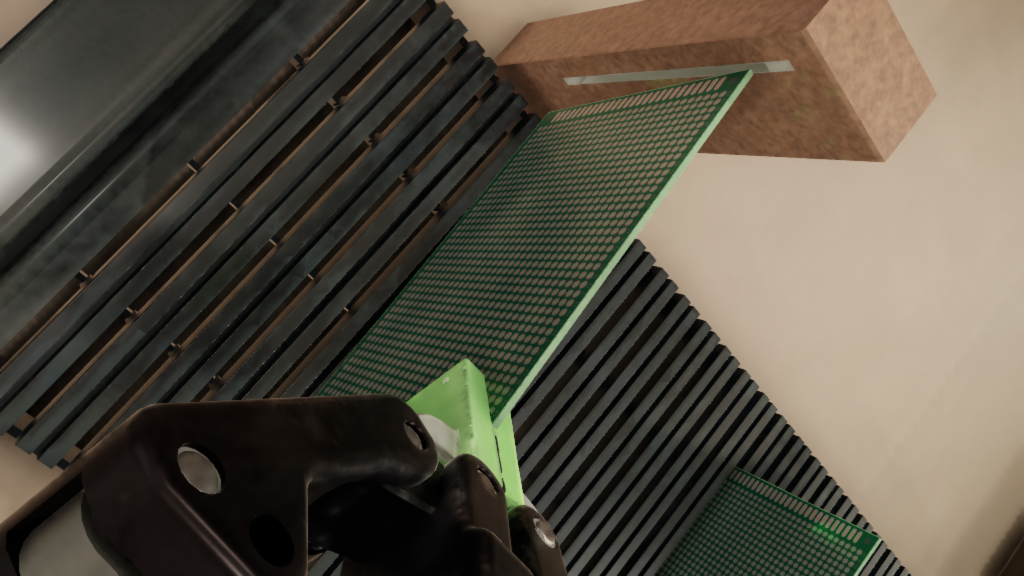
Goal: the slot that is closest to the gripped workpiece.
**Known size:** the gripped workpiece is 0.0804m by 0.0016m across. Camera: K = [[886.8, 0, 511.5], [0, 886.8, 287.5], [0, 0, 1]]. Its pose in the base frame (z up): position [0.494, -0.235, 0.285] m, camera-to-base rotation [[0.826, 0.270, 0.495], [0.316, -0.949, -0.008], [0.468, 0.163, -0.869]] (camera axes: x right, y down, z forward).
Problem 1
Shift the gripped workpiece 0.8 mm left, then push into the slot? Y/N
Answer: No. That move goes the wrong way. Tilt the gripped workpiece's back end 3 degrees left and 8 degrees away from the camera, pivoting on its leading end. Shift the gripped workpiece 0.8 mm right. Then slide it straight in.

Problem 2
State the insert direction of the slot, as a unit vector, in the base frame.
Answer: [0.43, 0.90, 0.00]

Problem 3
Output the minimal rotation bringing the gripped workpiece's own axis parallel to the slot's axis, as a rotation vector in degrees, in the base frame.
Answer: [7, -4, 1]

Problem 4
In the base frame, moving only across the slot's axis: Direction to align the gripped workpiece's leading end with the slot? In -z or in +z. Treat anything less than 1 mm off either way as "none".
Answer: none

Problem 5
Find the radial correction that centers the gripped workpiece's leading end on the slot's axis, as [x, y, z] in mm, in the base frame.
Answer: [0.7, -0.3, 0.2]
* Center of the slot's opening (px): (658, 74)
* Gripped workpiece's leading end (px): (636, 95)
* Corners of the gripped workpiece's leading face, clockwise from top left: (548, 112), (751, 68), (754, 73), (551, 115)

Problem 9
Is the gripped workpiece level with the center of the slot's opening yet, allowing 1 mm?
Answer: No
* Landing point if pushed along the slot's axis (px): (656, 72)
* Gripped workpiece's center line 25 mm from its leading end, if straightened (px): (578, 162)
